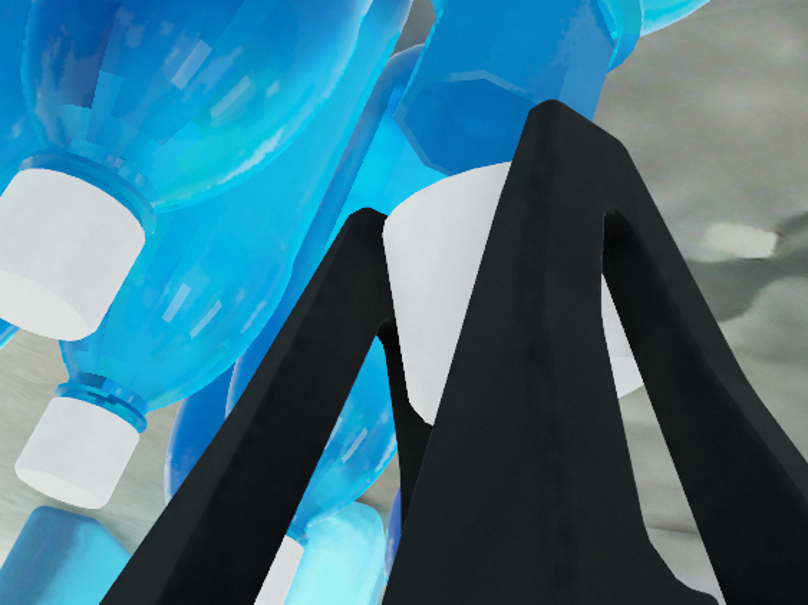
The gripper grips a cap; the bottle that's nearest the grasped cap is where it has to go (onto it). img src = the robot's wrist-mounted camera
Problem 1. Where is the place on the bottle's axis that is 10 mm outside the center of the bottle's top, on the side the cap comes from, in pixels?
(463, 196)

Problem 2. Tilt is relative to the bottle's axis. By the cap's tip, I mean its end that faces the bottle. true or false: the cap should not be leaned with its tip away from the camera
false

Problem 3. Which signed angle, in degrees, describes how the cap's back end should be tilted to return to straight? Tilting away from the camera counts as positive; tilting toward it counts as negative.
-6.4°

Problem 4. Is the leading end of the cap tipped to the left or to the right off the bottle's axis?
Left

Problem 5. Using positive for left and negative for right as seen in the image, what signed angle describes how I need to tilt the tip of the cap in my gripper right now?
-28.0°

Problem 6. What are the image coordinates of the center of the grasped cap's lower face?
(500, 216)

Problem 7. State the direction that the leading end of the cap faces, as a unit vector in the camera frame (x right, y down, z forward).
[-0.18, -0.90, 0.41]

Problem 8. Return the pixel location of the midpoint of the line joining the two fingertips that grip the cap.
(479, 176)

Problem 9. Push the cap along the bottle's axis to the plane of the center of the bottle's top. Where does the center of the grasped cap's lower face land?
(517, 166)

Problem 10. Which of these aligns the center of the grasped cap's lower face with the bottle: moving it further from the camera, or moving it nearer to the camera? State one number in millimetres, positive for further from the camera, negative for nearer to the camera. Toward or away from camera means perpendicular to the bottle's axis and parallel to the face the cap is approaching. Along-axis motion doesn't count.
-3.9

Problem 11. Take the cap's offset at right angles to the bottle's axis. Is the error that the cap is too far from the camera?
Yes

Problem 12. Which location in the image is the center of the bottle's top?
(485, 137)
